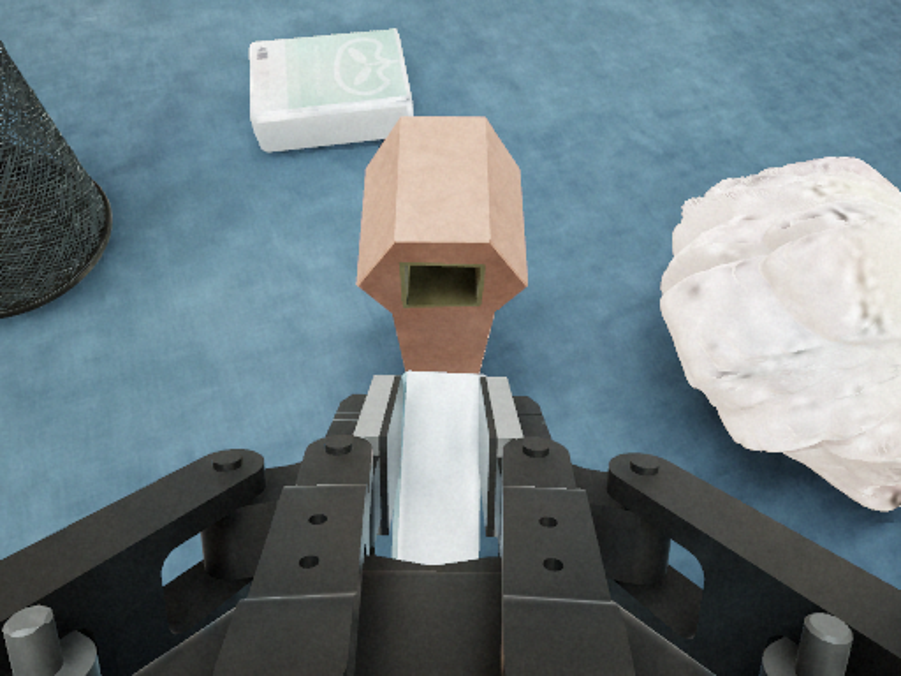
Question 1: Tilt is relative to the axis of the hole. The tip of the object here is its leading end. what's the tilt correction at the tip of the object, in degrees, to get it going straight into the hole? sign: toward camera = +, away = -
-11°
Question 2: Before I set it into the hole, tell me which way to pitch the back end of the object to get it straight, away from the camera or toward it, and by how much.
Toward the camera by 11°
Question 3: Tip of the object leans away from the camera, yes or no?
No
